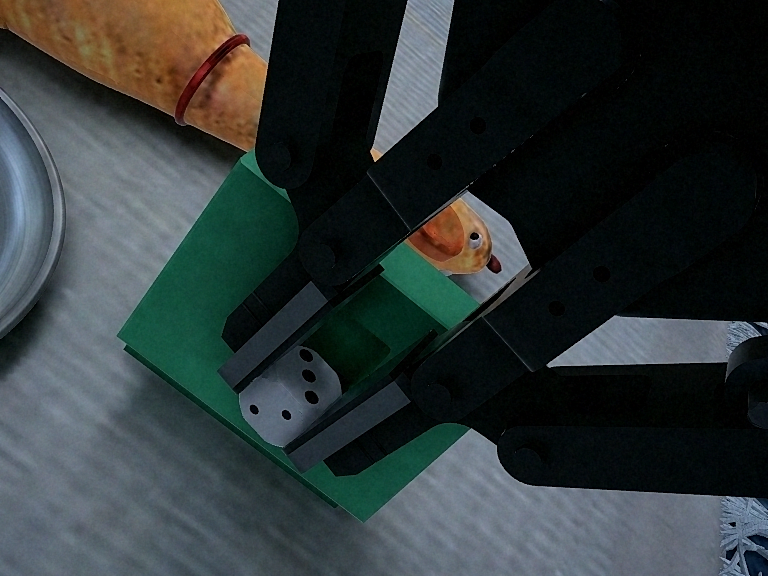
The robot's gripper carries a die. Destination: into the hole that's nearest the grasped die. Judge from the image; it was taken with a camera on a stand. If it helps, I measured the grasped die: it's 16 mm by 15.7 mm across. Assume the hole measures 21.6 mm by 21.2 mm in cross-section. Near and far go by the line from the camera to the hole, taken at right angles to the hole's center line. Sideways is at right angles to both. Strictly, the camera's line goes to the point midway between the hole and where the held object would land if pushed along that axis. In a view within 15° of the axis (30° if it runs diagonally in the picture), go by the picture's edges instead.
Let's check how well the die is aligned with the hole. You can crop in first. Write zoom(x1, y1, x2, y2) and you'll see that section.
zoom(240, 240, 450, 450)
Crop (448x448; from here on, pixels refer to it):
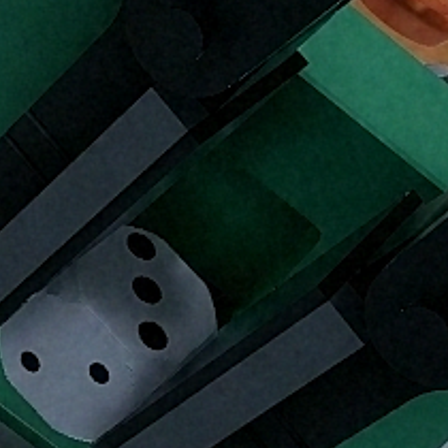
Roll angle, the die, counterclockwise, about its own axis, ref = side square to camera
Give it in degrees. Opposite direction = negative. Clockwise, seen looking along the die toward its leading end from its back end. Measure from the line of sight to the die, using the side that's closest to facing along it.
7
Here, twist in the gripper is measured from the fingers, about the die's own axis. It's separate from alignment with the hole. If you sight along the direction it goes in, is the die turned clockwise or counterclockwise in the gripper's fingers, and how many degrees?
Counterclockwise, 7 degrees
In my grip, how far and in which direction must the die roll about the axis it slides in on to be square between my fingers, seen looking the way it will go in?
7° clockwise
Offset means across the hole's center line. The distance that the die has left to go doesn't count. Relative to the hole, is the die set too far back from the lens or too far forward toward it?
Too far back from the lens, 3.9 mm.
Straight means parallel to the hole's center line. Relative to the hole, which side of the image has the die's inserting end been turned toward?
Right
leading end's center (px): [149, 300]
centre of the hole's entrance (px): [195, 233]
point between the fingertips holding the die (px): [126, 317]
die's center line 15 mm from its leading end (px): [70, 362]
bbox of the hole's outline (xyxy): [68, 111, 326, 348]
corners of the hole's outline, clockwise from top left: [172, 111], [326, 234], [216, 348], [68, 233]
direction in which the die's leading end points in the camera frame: [0.45, -0.32, 0.83]
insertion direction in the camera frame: [0.21, -0.42, 0.88]
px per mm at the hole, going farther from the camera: 7.4
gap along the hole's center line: 9.5 mm
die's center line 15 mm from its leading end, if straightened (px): [105, 379]
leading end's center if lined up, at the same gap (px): [171, 277]
